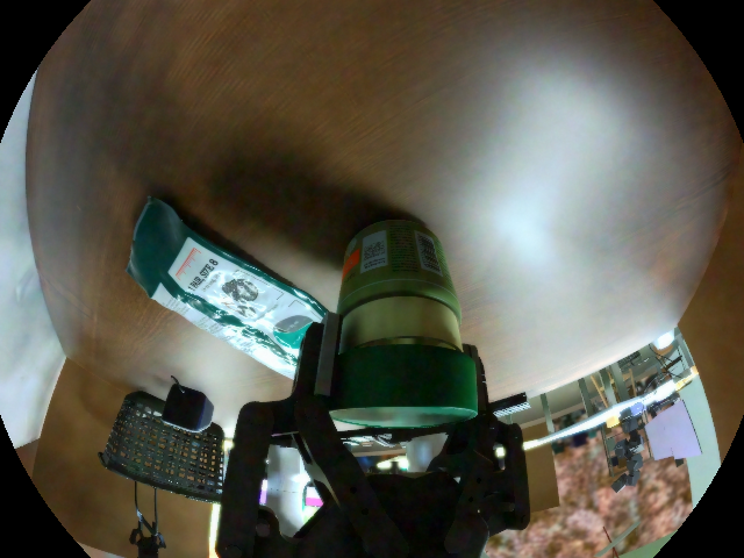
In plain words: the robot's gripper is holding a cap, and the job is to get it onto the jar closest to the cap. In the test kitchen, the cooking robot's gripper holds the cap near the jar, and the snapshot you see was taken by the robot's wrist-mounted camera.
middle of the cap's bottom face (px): (401, 373)
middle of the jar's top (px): (401, 367)
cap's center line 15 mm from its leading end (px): (401, 404)
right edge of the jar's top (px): (463, 362)
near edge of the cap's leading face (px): (399, 343)
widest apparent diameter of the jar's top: 126 px
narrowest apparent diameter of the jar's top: 52 px
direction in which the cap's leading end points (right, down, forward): [0.05, -0.79, 0.61]
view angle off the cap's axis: 72°
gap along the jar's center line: 4.5 mm
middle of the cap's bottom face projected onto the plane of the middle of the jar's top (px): (401, 364)

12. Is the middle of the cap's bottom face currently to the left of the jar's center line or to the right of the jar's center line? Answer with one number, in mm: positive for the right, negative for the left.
-0.1

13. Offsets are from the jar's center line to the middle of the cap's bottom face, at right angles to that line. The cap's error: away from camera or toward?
Toward the camera.

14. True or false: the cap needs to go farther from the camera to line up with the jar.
True

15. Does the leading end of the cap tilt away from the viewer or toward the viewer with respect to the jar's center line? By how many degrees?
toward, 5°
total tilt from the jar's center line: 6°
